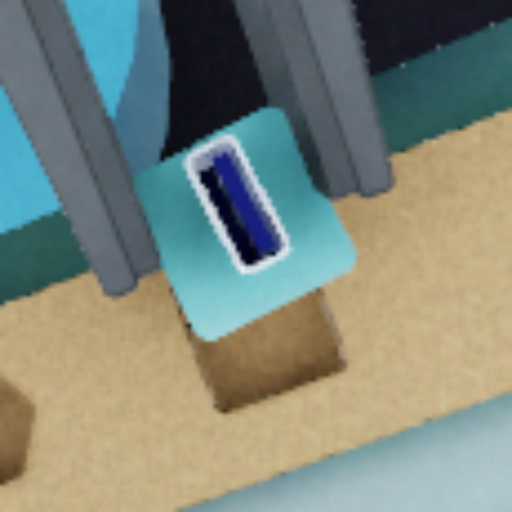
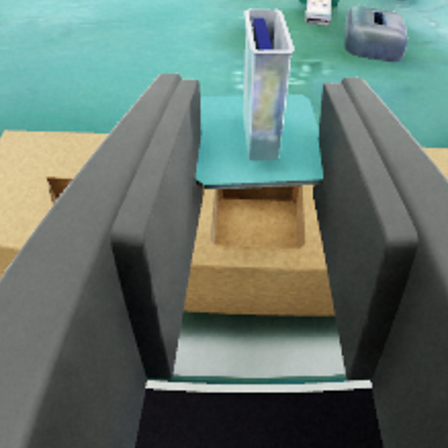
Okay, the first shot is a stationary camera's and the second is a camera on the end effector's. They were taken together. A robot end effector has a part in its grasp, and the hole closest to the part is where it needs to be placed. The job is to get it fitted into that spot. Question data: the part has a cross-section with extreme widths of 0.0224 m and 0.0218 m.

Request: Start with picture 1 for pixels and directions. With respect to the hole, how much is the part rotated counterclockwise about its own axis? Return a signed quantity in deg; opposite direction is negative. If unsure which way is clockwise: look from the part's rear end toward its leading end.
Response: 7
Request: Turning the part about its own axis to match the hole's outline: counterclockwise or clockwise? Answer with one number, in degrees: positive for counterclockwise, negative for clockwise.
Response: -7
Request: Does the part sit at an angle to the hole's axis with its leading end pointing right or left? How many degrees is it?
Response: 1° left
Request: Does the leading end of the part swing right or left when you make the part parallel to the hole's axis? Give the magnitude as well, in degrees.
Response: 1° right
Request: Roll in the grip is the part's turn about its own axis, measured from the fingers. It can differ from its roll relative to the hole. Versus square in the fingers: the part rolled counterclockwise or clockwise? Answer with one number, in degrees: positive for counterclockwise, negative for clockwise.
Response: 6
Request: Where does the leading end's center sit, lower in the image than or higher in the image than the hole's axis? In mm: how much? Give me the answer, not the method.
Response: 10.2 mm higher
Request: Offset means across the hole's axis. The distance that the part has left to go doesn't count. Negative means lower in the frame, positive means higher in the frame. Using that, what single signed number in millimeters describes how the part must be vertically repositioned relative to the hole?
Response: -10.2 mm
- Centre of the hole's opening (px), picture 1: x=258, y=322
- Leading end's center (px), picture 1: x=239, y=225
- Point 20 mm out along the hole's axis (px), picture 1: x=257, y=314
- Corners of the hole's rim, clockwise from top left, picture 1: x=165, y=279, x=299, y=228, x=353, y=367, x=216, y=417
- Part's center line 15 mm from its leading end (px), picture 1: x=240, y=212
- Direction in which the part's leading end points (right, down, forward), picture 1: [0.09, 0.02, 1.00]
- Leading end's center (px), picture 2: x=257, y=144
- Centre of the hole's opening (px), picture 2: x=258, y=206
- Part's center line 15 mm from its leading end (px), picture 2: x=262, y=73
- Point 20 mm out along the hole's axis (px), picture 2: x=262, y=154
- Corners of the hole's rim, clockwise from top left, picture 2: x=216, y=168, x=301, y=171, x=305, y=248, x=209, y=245
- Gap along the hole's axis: 34.1 mm
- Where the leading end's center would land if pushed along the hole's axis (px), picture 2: x=251, y=241
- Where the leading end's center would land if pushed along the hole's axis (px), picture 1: x=244, y=259
